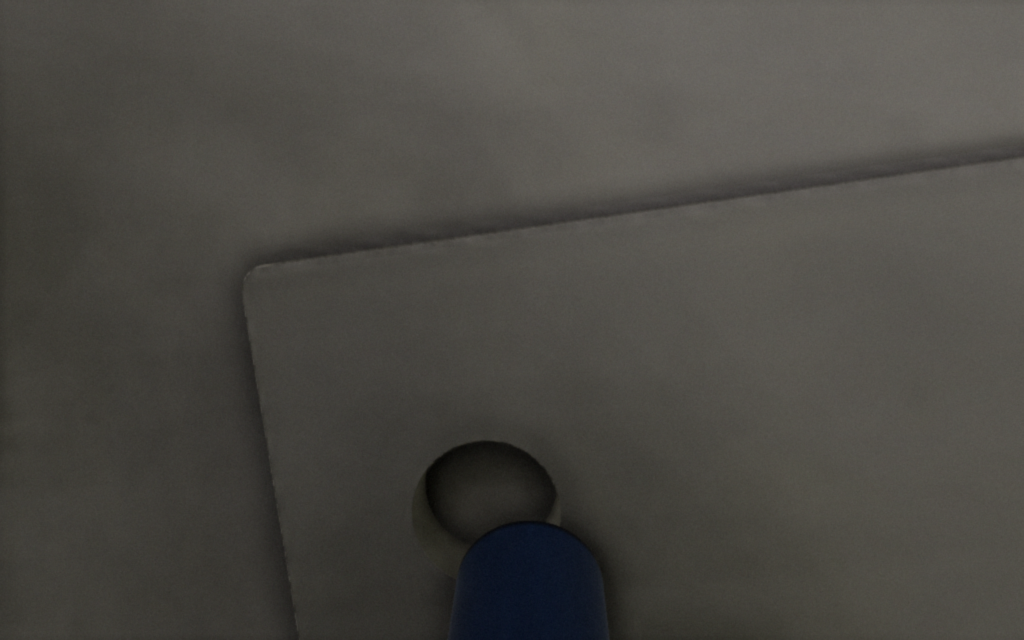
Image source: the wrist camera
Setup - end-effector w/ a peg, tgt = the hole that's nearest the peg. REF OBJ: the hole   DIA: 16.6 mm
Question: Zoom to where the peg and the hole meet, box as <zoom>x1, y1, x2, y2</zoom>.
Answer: <zoom>320, 190, 770, 640</zoom>
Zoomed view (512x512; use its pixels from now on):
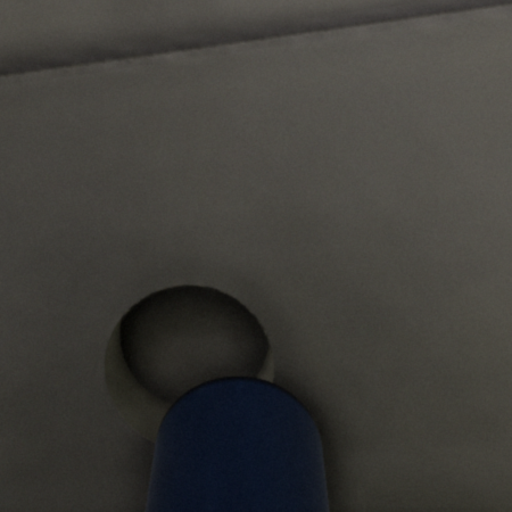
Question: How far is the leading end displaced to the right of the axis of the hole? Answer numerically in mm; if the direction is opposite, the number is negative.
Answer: 5
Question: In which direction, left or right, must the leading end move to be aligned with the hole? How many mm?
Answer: Left, 5 mm
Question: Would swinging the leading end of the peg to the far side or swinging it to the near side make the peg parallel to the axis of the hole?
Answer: Far side
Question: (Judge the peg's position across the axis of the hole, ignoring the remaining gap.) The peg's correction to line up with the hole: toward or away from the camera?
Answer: Toward
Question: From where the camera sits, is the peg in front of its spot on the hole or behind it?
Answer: behind
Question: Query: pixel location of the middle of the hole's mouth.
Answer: (189, 368)
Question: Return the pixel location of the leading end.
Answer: (238, 448)
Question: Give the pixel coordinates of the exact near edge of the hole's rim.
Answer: (195, 285)
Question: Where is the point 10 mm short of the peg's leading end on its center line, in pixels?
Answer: (237, 509)
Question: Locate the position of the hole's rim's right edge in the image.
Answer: (273, 374)
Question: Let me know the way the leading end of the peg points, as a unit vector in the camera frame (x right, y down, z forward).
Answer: [0.03, -0.28, 0.96]
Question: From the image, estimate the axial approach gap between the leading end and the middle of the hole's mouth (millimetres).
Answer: 5 mm
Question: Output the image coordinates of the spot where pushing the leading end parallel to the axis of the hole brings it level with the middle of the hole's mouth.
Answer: (238, 431)
